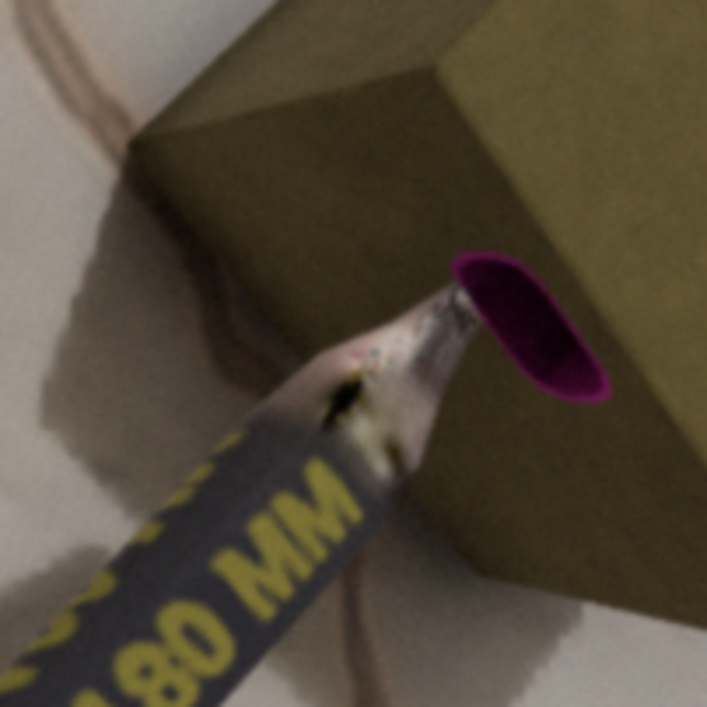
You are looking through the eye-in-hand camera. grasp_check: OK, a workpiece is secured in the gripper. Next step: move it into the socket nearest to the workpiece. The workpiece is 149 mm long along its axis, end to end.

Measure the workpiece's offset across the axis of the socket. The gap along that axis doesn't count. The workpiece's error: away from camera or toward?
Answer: Toward the camera.

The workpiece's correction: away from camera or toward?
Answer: Away from the camera.

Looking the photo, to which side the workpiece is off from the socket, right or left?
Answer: Left

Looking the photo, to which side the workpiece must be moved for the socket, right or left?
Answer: Right
